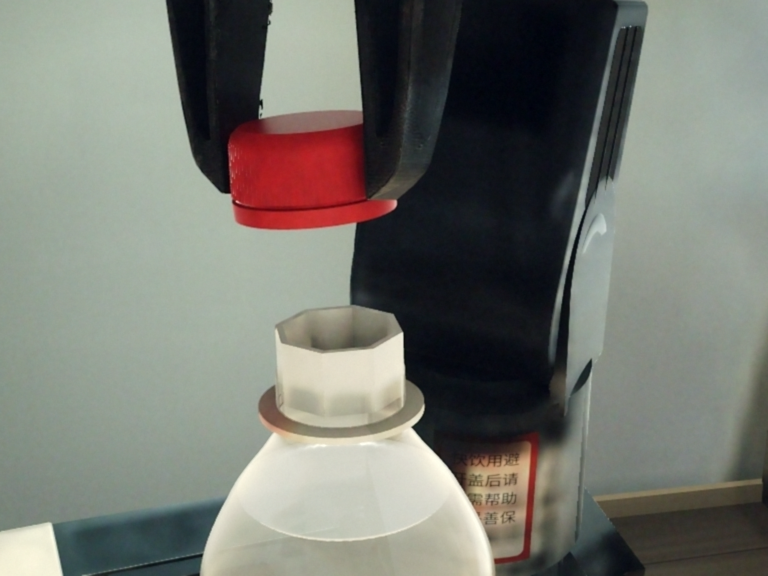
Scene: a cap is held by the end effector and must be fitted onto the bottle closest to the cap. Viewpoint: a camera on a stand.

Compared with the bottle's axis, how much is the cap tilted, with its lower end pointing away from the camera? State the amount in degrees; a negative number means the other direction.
-6
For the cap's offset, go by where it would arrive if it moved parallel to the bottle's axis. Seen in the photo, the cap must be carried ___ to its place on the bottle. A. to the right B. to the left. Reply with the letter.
A
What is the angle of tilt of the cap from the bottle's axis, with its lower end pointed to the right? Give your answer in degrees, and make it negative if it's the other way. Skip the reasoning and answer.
3
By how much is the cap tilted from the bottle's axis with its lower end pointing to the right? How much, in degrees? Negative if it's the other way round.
3
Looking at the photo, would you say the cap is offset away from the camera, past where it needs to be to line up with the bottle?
No
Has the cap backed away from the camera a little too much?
No
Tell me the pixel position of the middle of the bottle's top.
[338, 328]
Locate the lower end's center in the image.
[315, 210]
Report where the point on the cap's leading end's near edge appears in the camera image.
[315, 228]
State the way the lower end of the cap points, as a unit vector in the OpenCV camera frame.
[0.08, 0.96, 0.26]
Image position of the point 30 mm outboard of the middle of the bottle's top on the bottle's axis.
[332, 181]
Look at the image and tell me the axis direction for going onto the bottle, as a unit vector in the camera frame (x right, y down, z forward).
[0.03, 0.93, 0.36]
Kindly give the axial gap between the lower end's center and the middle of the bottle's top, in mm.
25
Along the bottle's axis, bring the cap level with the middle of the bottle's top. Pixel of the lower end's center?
[321, 333]
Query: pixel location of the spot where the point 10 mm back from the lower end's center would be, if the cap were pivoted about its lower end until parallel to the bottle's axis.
[313, 159]
